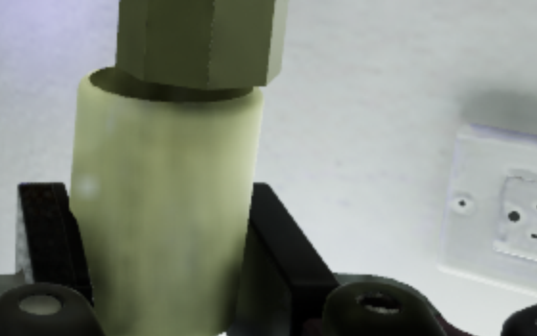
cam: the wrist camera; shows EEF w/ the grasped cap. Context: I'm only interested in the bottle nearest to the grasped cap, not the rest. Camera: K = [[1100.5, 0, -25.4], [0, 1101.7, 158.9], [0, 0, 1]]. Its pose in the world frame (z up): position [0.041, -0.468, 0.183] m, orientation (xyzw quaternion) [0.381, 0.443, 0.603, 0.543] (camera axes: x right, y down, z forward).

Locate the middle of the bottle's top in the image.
(196, 69)
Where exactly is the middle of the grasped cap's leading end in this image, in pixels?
(170, 81)
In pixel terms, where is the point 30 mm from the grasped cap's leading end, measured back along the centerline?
(155, 284)
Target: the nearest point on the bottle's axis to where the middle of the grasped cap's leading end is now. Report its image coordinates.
(194, 96)
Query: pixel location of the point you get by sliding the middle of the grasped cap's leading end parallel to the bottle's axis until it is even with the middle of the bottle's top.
(172, 55)
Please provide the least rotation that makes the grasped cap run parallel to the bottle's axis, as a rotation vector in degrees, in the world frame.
[0, 0, 0]
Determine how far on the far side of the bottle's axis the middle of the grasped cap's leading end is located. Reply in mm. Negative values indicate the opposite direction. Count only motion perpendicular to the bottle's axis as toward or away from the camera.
7.2
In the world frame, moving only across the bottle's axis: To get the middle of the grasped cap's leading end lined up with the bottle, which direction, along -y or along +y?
+y
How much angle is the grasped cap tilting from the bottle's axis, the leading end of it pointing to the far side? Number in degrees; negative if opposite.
0
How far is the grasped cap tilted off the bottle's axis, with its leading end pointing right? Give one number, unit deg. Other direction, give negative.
0
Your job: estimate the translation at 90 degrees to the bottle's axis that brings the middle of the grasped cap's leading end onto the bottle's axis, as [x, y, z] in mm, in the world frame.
[-7.8, 0.9, 0.0]
